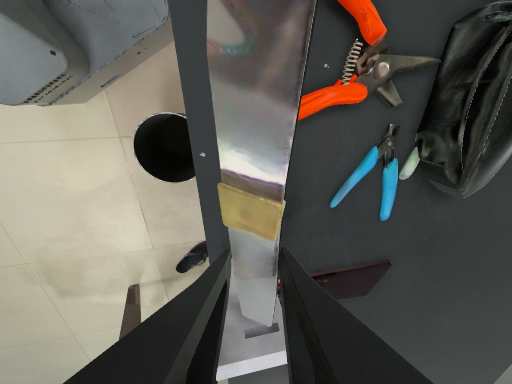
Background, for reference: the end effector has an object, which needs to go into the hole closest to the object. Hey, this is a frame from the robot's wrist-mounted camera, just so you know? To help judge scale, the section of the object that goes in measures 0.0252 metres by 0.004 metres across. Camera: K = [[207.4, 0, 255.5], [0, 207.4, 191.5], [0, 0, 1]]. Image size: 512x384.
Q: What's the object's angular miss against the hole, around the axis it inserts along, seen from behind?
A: 33 degrees clockwise

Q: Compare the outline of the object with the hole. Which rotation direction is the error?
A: Clockwise

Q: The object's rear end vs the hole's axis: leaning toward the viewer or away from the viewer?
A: toward

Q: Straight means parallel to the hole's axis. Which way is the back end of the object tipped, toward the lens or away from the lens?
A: Toward the lens

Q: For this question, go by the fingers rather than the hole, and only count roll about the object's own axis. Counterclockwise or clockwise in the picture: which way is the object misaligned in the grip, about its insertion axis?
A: clockwise

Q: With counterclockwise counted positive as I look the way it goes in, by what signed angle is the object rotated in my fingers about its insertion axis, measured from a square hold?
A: -21°
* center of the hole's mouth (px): [261, 330]
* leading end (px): [256, 318]
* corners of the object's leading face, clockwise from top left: [244, 310], [270, 322], [269, 327], [242, 315]
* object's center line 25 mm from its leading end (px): [256, 305]
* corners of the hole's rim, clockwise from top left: [244, 329], [277, 322], [279, 331], [245, 339]
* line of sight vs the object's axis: 19°
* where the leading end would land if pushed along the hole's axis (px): [257, 330]
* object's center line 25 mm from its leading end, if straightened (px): [254, 297]
